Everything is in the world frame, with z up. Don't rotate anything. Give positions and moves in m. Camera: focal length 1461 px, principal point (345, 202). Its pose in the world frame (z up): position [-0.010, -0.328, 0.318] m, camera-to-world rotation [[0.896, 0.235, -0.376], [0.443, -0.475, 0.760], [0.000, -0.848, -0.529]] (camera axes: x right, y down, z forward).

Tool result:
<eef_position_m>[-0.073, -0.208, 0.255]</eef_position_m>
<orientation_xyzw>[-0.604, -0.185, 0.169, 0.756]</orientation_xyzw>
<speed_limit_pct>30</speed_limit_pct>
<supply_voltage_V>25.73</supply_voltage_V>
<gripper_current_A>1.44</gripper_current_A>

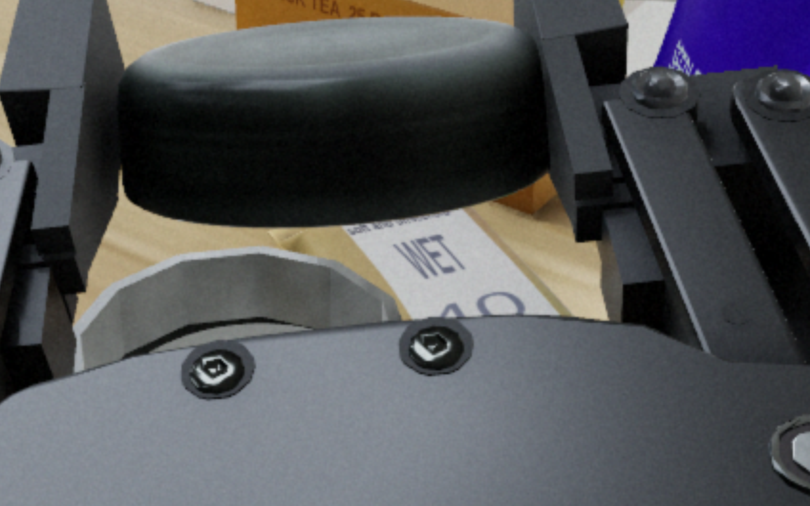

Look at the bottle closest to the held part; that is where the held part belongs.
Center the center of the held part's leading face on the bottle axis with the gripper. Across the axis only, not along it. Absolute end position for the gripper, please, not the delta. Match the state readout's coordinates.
[-0.081, -0.215, 0.255]
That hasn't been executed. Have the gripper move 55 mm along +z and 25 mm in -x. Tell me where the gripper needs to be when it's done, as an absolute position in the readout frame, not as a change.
[-0.098, -0.208, 0.310]
